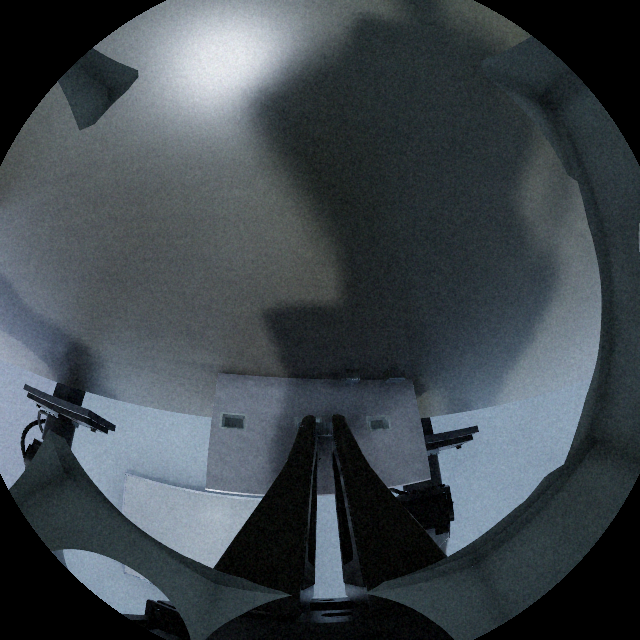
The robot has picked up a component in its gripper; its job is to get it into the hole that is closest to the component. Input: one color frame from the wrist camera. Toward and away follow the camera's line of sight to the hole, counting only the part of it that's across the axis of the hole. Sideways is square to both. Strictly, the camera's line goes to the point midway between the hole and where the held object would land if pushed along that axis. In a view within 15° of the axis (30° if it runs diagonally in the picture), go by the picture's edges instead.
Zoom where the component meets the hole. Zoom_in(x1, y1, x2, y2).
zoom_in(270, 400, 370, 500)
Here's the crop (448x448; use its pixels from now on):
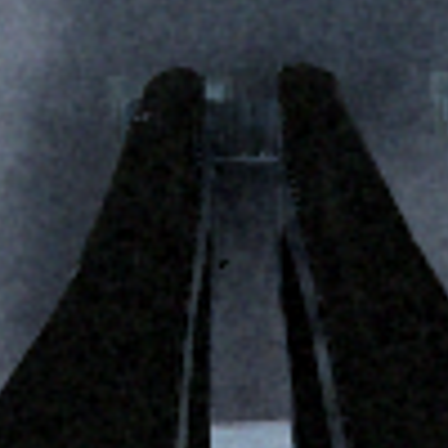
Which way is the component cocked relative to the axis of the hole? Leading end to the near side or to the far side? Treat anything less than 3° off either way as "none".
Far side
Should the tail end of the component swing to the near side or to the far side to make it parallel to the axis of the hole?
Far side
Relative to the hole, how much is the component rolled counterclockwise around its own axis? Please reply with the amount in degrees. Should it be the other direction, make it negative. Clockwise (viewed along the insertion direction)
-2
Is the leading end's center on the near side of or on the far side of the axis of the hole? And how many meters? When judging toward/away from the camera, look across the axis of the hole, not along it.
0.0023 m to the near side
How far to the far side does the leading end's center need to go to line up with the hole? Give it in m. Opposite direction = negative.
0.0023
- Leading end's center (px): [239, 133]
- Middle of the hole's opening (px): [172, 113]
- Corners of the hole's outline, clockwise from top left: [121, 82], [221, 83], [224, 143], [122, 142]
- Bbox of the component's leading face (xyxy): [188, 103, 291, 161]
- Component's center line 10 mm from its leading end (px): [241, 132]
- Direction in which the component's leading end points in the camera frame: [0.00, 0.44, 0.90]
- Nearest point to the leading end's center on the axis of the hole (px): [191, 78]
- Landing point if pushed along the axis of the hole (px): [215, 162]
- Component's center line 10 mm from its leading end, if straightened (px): [259, 109]
